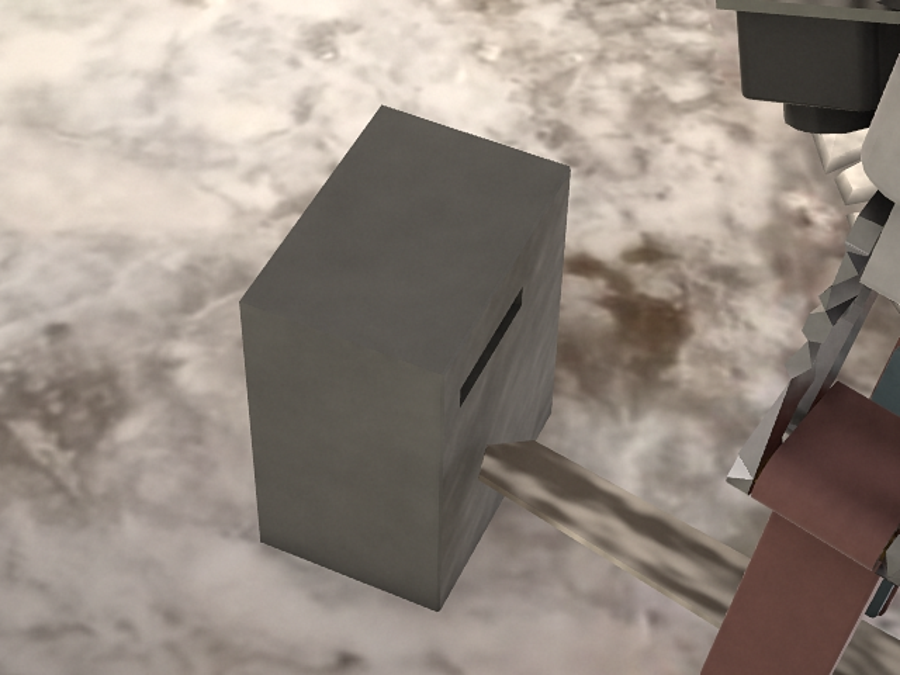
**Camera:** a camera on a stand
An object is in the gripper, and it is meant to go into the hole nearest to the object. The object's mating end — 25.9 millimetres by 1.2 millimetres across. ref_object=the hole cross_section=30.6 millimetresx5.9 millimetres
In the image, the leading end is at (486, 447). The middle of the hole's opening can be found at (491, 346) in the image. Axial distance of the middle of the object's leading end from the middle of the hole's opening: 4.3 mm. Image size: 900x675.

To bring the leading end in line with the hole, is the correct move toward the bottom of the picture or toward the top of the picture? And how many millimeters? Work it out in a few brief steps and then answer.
Leading end at (486, 447), hole at (491, 346)
Gap along the axis ≈ 4.3 mm
Pushed straight in, it lands at (466, 440)
Its miss has a component of 97.0 px toward the bottom of the picture
Scale that way ≈ 4.95 px/mm
Offset = 97.0 / 4.95 = 19.6 mm
=> up, 19.6 mm
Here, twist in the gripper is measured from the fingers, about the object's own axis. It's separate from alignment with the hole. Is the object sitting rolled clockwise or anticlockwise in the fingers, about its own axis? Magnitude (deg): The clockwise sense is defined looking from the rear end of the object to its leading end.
clockwise, 15 degrees
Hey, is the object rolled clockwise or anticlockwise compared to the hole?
clockwise
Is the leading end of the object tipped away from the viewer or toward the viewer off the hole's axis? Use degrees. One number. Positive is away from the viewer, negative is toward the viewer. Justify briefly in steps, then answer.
If it were straight, the object would be seen about 76° from end-on
It's seen about 73° from end-on
Its rear end leans 76 - 73 = 3° toward the viewer, so its leading end points away from the viewer
=> 3
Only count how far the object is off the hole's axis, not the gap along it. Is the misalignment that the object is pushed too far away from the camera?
Yes
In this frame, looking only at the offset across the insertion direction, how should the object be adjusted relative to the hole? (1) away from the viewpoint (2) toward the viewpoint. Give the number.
2
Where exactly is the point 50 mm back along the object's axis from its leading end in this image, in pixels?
(698, 570)
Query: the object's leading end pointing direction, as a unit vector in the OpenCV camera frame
[-0.82, -0.46, 0.33]
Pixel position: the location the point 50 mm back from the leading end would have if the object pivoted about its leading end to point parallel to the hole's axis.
(717, 533)
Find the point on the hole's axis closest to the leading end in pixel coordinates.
(511, 353)
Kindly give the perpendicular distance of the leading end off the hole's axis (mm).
20.8 mm
